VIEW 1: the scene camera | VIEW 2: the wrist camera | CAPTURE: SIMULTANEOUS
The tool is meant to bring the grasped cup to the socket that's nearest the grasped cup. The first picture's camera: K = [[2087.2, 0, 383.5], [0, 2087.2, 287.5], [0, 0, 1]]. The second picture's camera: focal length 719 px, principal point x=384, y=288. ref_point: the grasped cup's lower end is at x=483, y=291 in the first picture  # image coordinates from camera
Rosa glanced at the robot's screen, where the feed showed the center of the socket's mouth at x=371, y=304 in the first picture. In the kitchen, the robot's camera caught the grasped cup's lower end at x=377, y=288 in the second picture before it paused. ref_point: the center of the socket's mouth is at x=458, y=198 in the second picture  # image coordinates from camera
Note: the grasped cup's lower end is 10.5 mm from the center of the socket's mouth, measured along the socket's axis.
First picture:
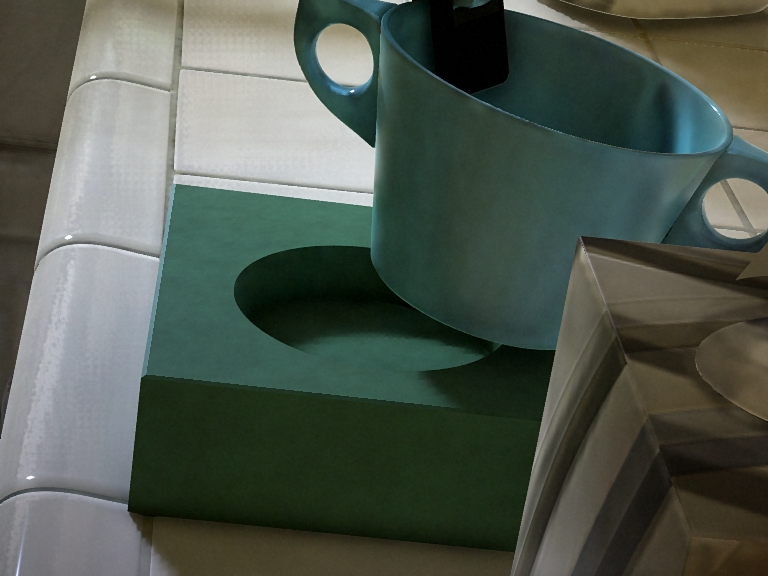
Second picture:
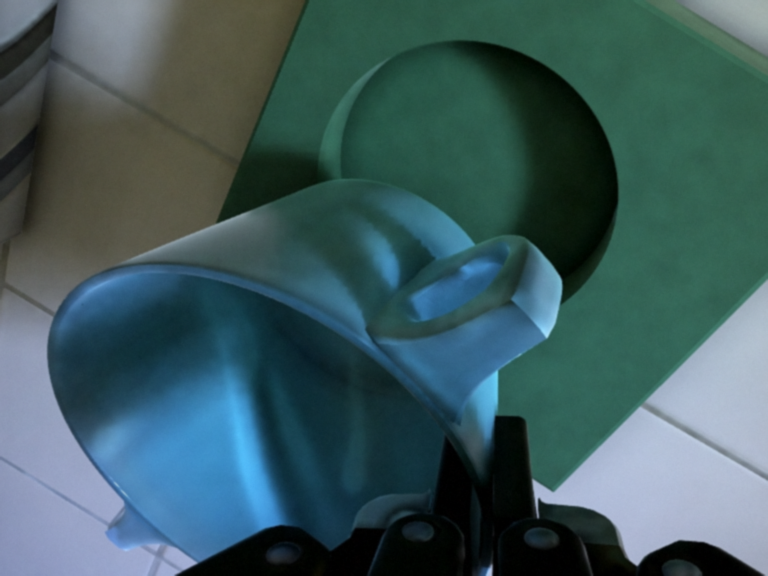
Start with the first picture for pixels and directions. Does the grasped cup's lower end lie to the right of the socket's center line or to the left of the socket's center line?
Right
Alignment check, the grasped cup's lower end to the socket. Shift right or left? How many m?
Left, 0.0300 m
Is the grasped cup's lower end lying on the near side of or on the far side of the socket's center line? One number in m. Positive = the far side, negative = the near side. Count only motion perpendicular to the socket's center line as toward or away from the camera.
-0.0018
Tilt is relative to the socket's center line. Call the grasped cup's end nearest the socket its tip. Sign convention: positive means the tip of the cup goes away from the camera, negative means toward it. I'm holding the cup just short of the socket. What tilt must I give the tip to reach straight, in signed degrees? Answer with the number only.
2
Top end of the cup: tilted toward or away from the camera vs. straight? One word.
away
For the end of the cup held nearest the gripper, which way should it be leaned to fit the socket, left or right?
left
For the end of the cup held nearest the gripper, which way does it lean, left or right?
right
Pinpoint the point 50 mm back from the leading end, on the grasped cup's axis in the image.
x=541, y=127
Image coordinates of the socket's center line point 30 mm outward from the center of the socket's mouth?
x=386, y=206
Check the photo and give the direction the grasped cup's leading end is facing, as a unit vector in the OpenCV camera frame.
[-0.29, 0.87, 0.39]
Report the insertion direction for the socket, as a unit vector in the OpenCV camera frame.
[-0.14, 0.90, 0.42]
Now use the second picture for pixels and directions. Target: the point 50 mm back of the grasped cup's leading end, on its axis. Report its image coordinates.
x=289, y=419
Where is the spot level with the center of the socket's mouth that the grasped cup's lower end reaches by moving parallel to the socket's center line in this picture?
x=389, y=271
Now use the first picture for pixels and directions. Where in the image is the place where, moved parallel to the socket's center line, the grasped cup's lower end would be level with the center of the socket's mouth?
x=477, y=325
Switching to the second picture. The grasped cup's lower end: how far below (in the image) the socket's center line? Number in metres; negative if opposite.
0.0238
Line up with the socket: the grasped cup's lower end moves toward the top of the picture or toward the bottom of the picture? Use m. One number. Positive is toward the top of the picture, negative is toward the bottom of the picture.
0.0238
